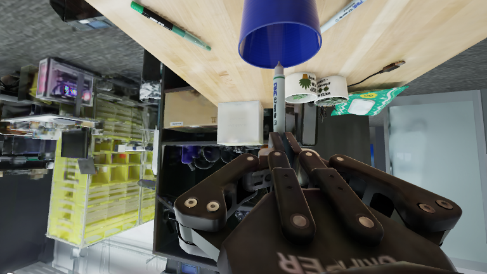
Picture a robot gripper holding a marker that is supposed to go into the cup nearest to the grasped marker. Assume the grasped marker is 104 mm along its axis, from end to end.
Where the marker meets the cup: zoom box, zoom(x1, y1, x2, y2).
zoom(210, 0, 370, 160)
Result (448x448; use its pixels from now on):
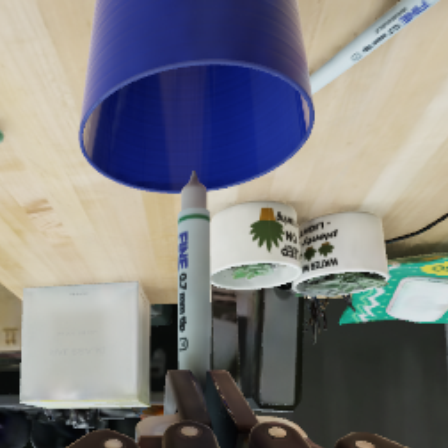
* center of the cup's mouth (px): [191, 141]
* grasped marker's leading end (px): [193, 171]
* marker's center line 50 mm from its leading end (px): [194, 318]
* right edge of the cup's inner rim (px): [307, 131]
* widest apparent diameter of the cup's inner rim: 228 px
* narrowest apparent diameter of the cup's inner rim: 125 px
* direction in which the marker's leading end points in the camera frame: [0.02, -0.99, 0.10]
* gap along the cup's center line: 17 mm
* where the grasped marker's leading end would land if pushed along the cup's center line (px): [193, 122]

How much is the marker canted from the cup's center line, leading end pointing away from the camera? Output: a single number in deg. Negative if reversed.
0

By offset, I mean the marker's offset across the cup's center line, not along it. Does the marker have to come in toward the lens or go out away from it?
out

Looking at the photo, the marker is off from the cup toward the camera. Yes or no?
Yes
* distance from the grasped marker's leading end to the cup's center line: 12 mm
